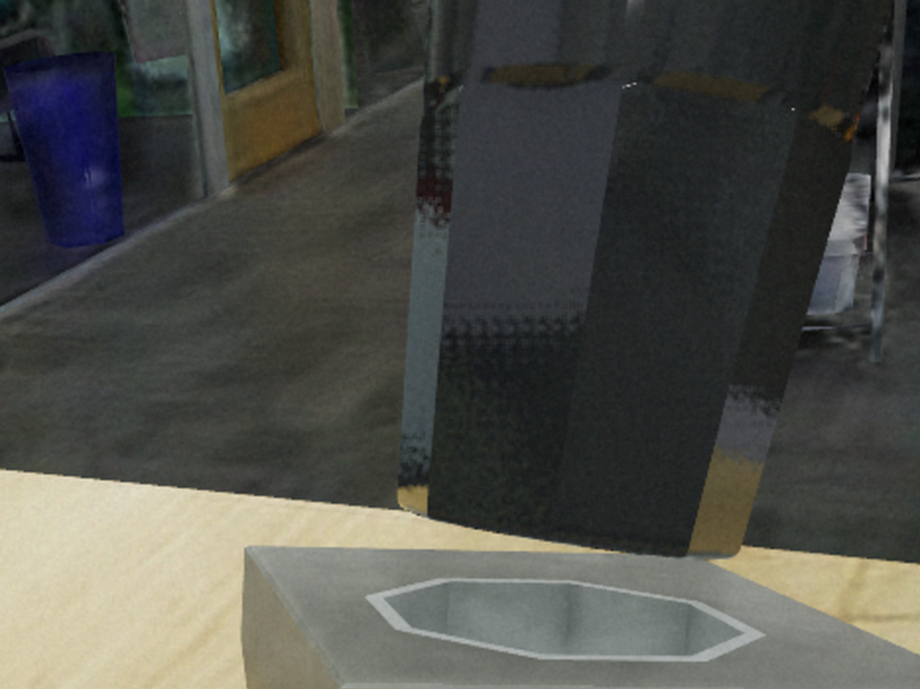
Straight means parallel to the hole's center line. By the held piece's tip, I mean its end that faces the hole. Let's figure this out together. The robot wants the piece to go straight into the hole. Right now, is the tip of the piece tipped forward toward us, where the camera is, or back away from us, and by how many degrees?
Forward toward us, 5 degrees.
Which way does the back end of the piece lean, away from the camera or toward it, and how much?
Away from the camera, 5 degrees.
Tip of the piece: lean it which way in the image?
Right
